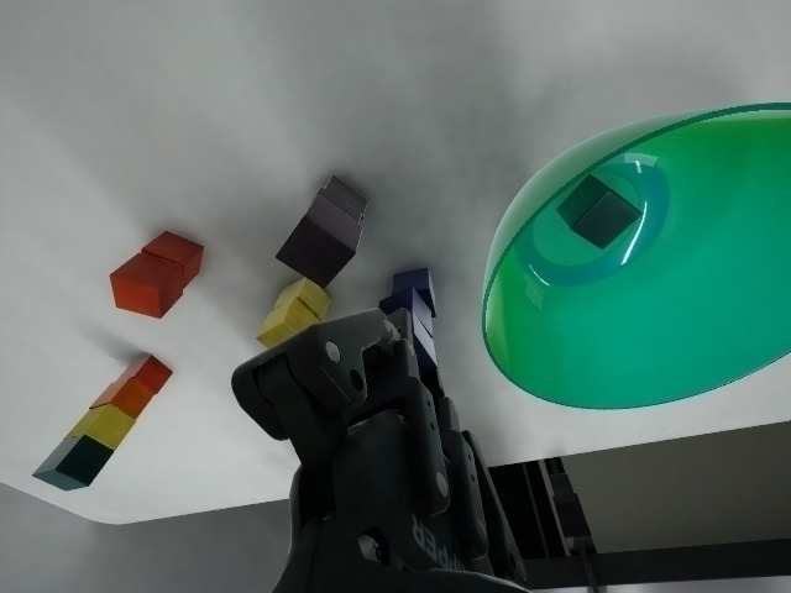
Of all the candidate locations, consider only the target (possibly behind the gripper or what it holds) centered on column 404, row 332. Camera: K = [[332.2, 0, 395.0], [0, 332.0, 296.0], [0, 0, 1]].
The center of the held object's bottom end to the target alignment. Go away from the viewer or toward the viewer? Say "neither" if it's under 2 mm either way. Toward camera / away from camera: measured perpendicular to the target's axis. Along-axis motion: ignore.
Away
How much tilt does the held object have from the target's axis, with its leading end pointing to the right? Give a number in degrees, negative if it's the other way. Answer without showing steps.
-2
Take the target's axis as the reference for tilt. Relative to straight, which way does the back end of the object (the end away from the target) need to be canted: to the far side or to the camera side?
Far side
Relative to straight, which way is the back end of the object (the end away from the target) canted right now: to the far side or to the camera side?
Camera side
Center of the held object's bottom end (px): (403,335)
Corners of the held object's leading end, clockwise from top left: (373,328), (411,308), (433,341), (396,359)
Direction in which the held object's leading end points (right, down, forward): [0.00, -0.44, 0.90]
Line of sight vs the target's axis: 43 deg
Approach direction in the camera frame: [0.04, -0.60, 0.80]
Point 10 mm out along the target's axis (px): (404,344)
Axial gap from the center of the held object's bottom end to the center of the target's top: 7.2 mm
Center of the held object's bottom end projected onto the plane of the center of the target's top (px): (404,326)
